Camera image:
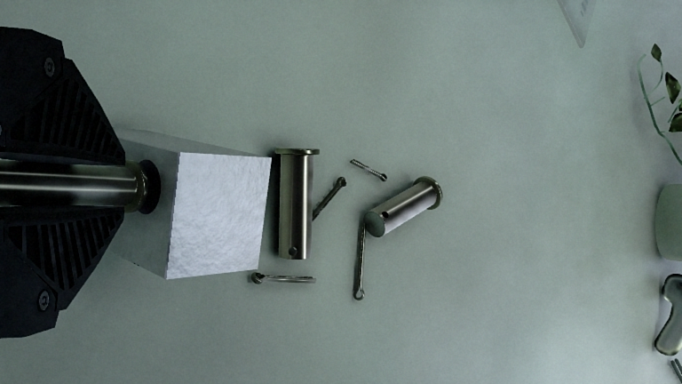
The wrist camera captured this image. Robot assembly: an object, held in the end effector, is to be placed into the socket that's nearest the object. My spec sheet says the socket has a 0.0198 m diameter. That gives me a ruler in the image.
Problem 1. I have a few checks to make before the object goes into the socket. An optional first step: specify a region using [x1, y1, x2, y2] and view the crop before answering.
[0, 30, 270, 300]
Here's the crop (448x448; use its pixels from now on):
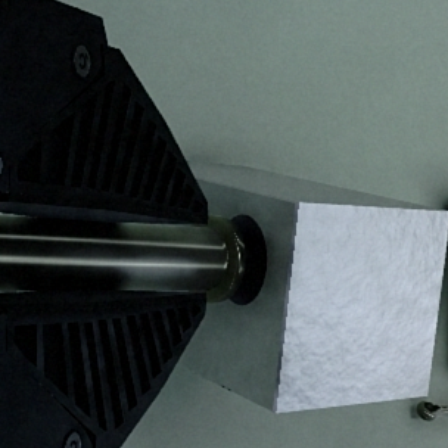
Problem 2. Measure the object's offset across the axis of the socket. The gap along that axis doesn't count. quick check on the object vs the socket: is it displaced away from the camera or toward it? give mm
away from the camera, 1.7 mm
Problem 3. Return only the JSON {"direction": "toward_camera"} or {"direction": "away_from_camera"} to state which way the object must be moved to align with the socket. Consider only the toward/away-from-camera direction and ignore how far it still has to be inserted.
{"direction": "toward_camera"}
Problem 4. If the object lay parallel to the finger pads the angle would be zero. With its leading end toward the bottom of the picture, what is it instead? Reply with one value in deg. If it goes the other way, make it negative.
0
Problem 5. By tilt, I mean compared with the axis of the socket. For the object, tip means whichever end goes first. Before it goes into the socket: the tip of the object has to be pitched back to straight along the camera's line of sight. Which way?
Toward the lens
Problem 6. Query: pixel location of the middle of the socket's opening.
(241, 259)
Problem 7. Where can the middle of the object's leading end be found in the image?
(217, 259)
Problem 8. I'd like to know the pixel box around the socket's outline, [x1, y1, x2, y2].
[217, 214, 266, 305]
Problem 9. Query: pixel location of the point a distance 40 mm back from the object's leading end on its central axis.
(43, 254)
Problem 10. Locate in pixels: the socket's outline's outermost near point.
(266, 260)
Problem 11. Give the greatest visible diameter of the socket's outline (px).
91 px
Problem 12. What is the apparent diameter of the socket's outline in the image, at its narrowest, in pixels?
49 px
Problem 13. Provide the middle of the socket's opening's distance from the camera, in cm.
23.9 cm
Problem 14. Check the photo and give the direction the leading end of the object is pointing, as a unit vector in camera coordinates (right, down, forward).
[0.51, 0.01, 0.86]
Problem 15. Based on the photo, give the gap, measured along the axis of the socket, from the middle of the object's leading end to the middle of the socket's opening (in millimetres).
4.8 mm
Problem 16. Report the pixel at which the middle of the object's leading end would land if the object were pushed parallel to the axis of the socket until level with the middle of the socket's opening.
(237, 259)
